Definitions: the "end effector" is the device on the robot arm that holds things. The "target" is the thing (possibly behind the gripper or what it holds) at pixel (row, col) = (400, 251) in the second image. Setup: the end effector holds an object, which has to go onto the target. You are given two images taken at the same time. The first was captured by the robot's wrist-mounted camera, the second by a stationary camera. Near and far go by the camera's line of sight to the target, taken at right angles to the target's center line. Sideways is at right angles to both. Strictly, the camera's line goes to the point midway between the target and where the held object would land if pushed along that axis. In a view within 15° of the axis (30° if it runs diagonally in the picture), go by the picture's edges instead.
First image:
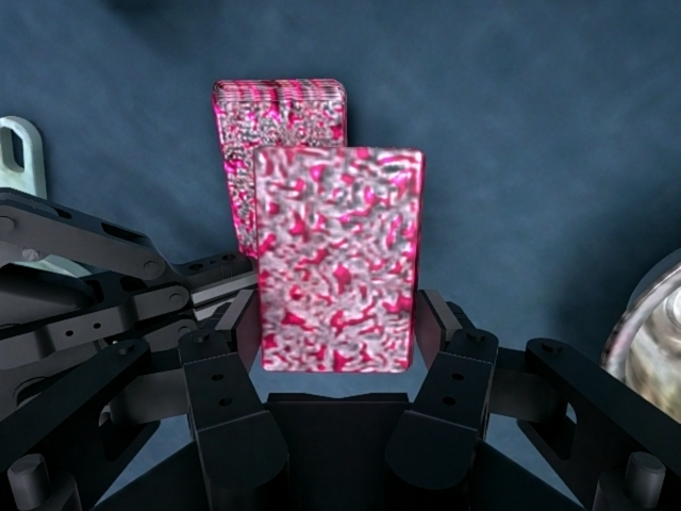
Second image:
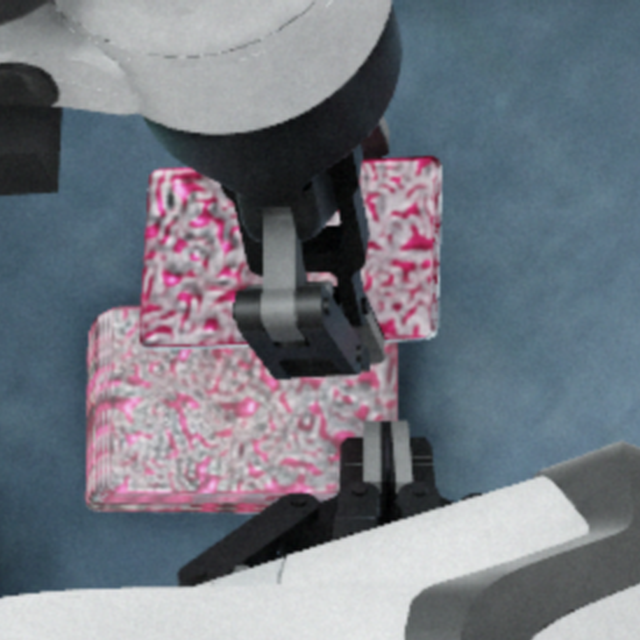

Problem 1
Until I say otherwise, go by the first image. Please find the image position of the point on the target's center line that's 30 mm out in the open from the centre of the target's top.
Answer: [267, 219]
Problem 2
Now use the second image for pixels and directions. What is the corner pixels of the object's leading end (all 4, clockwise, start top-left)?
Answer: [155, 170], [442, 156], [438, 338], [146, 351]
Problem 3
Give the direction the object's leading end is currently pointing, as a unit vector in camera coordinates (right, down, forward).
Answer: [0.13, 0.38, 0.92]
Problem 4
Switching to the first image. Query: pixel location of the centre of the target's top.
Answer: [286, 194]
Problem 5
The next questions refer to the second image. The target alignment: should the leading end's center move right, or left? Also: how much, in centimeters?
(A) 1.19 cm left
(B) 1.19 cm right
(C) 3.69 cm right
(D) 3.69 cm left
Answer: A
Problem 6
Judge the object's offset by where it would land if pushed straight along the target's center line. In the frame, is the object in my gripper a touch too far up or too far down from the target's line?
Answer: up
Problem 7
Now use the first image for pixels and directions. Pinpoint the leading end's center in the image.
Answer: [341, 267]
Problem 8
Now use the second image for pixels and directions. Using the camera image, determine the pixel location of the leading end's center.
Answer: [295, 253]
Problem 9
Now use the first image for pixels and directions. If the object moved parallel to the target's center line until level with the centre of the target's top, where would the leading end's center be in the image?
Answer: [355, 220]
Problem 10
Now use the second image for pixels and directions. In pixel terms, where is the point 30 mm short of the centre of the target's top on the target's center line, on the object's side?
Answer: [253, 375]
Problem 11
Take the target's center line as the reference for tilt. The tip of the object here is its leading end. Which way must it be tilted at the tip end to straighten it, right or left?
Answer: left
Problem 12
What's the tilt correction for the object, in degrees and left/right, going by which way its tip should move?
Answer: 12° left
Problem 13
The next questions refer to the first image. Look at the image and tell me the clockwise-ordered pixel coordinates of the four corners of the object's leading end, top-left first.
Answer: [258, 149], [425, 150], [412, 368], [269, 367]
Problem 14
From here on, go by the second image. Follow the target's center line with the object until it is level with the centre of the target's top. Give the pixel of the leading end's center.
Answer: [292, 294]
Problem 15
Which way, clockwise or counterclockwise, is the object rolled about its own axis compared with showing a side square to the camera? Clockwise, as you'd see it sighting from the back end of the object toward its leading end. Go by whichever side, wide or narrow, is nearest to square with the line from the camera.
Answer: clockwise
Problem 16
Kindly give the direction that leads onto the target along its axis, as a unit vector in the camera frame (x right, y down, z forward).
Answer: [-0.08, 0.23, 0.97]
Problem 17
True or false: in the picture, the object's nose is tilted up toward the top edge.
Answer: False
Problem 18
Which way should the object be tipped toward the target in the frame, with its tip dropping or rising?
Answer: rising
